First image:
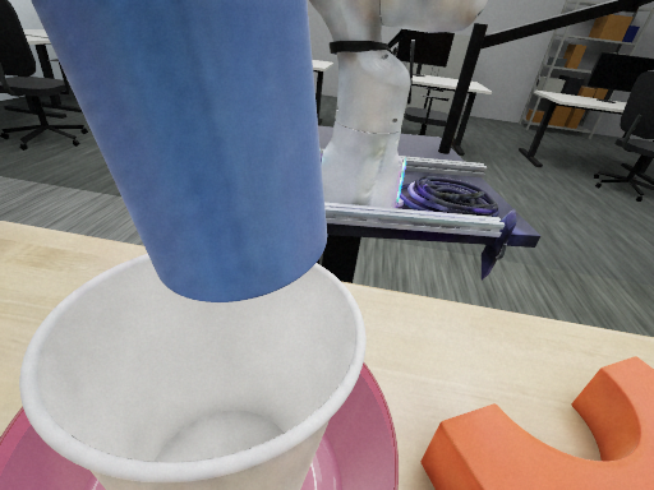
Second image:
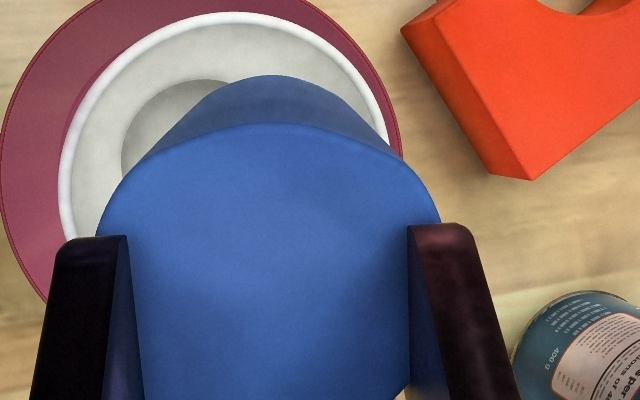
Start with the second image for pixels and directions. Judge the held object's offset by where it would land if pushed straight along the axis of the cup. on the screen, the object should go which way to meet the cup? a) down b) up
a
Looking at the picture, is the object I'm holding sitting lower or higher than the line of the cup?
higher
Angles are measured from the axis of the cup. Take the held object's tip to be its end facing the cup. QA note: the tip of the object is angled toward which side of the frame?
Right
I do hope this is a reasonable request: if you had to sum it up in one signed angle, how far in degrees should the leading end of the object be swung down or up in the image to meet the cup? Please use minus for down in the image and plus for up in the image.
-7°
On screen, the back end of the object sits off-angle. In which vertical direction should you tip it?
Up
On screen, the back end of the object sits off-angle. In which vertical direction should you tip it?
Up
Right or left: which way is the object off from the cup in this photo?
It's off to the right.
